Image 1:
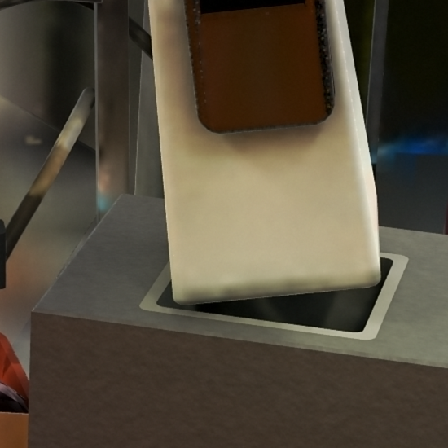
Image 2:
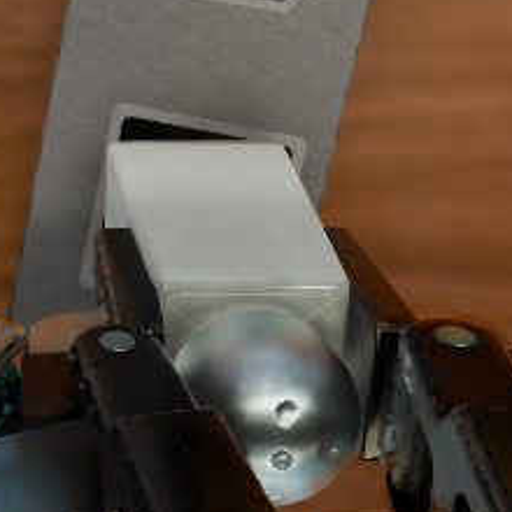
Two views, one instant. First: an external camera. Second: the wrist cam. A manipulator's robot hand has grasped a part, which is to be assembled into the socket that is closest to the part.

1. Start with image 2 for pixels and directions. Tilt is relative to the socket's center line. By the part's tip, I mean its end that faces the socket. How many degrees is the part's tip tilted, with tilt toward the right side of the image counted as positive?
-5°
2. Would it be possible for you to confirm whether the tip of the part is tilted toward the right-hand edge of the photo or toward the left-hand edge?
It is tilted toward the left-hand edge.
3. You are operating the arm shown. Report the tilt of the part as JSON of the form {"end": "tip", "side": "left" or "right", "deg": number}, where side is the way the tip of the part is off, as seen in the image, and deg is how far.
{"end": "tip", "side": "left", "deg": 5}
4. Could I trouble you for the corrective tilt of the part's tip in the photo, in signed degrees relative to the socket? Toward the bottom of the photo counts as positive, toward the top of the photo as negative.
+10°
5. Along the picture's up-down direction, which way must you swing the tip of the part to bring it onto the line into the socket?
Downward
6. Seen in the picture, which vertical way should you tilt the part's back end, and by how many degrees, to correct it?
Up, 10°
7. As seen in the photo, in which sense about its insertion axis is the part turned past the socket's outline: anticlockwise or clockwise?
anticlockwise
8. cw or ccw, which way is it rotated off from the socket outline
ccw
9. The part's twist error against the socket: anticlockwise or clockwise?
The twist error is anticlockwise.
